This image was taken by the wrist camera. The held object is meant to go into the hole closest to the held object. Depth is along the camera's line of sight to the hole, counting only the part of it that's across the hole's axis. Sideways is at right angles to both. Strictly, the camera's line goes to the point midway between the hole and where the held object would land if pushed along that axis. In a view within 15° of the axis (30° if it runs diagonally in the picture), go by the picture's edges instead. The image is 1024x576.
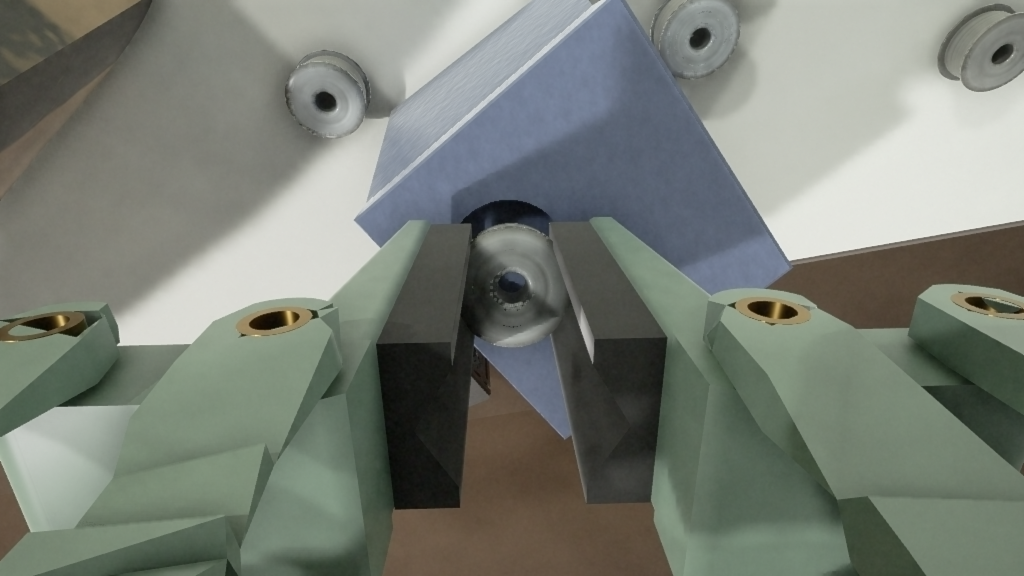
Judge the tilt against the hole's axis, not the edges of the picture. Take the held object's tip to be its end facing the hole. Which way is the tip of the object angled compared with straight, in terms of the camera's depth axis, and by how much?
Away from the camera, 11°

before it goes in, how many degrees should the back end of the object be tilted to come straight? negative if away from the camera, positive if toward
-11°

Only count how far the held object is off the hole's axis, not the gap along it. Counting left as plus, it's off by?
0.7 mm

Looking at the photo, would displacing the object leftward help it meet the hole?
No

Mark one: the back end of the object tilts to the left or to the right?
left

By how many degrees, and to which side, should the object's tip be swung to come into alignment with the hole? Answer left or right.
2 degrees, left

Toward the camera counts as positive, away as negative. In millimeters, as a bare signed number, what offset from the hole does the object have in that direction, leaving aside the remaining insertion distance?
-1.8

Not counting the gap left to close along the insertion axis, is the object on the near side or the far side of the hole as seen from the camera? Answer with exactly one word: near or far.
far
